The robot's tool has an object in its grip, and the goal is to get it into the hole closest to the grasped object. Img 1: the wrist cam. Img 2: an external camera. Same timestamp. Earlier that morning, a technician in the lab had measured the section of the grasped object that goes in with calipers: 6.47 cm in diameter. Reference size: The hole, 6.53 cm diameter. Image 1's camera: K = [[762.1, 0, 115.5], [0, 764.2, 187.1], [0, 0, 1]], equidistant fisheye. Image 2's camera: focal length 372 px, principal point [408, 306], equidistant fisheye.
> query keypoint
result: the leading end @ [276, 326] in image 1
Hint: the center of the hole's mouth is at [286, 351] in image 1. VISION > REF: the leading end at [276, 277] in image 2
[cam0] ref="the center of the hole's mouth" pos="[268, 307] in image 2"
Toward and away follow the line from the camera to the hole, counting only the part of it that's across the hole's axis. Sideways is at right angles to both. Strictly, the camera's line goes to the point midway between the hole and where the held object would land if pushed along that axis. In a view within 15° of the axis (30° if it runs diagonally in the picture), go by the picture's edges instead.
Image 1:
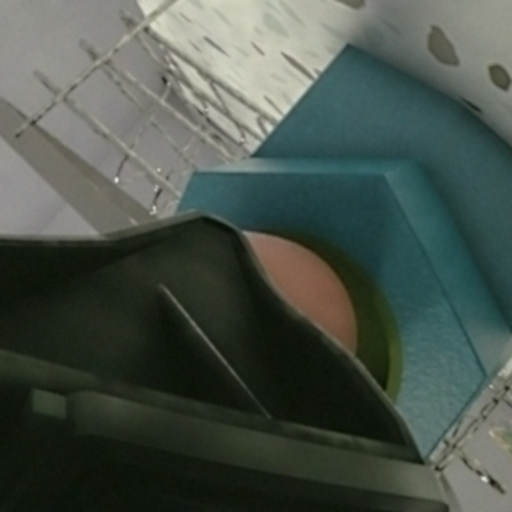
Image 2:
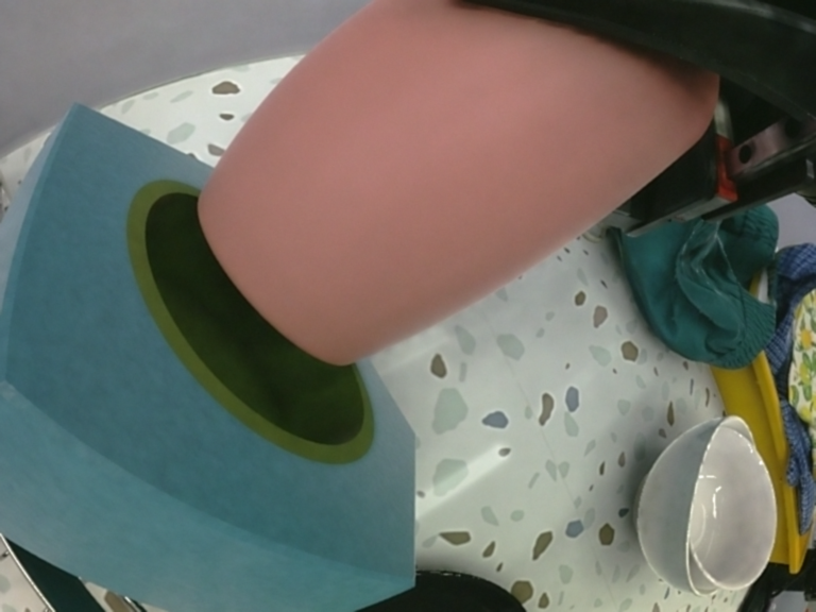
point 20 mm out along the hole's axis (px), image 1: [253, 373]
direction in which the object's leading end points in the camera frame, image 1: [0.64, -0.10, 0.76]
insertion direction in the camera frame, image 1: [0.63, -0.14, 0.76]
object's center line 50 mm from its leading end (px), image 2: [445, 140]
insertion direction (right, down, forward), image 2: [-0.80, 0.60, 0.07]
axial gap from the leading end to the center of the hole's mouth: 3.4 mm
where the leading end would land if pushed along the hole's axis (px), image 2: [266, 286]
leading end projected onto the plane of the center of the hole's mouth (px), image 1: [281, 322]
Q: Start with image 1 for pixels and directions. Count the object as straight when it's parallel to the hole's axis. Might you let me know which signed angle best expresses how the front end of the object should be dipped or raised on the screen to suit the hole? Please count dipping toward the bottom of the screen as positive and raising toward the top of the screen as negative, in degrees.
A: -2°
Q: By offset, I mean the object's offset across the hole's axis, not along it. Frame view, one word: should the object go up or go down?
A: down
